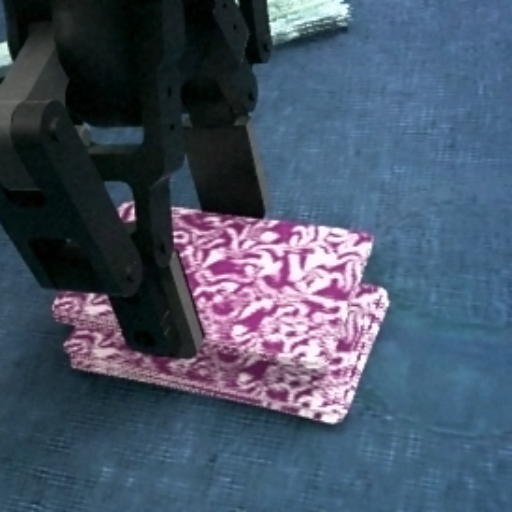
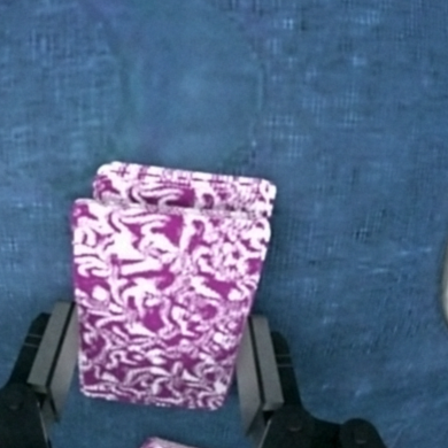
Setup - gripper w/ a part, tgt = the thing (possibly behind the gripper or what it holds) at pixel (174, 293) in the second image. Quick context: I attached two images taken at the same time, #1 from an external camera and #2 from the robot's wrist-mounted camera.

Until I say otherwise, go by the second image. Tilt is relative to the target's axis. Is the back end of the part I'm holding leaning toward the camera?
No.

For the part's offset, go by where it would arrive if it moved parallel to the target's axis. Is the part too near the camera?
No

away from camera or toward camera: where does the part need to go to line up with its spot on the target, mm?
toward camera, 4.1 mm

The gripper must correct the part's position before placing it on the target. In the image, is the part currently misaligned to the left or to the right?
To the left

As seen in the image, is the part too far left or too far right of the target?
Too far left

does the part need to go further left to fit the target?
no
